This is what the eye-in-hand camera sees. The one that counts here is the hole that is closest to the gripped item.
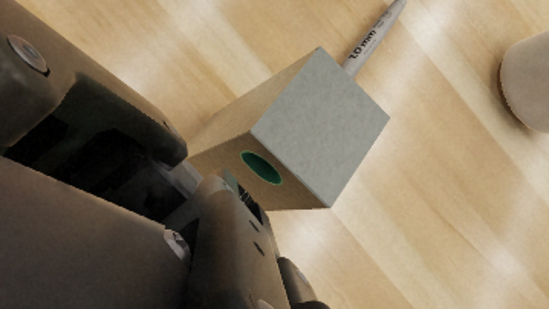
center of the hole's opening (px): (260, 167)
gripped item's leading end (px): (242, 193)
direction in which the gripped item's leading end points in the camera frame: [0.70, -0.61, 0.38]
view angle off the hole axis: 69.7°
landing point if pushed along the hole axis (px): (261, 168)
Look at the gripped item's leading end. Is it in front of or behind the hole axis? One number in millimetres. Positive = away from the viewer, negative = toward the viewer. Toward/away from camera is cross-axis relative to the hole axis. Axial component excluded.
0.0
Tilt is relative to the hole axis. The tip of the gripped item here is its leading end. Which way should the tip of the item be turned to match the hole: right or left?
Left
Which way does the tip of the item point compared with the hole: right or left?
Right
